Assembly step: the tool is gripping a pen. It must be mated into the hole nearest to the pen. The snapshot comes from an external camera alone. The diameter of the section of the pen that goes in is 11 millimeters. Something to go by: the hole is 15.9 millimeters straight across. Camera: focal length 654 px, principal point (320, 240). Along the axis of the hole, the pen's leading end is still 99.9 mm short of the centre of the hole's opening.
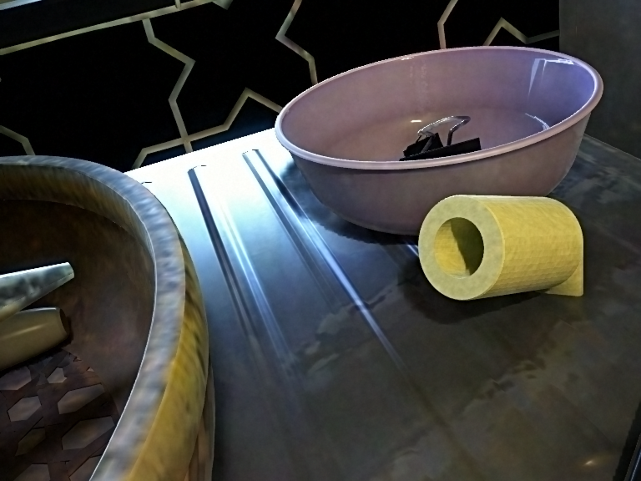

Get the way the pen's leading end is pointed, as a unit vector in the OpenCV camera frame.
[0.70, -0.33, 0.63]
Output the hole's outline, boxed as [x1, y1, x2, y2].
[433, 217, 484, 278]
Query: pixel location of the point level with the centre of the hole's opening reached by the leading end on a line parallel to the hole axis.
(458, 246)
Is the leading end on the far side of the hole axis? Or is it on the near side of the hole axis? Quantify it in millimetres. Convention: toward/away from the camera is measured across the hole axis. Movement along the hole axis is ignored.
near side, 0.2 mm
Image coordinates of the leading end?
(70, 270)
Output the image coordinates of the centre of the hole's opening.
(458, 247)
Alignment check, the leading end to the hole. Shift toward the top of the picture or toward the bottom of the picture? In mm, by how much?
down, 0.3 mm
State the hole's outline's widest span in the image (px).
62 px
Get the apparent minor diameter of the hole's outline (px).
50 px
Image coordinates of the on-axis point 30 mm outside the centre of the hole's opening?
(377, 253)
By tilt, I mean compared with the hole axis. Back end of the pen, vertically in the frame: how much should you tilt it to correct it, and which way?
18°, up
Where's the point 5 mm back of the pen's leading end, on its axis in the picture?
(39, 282)
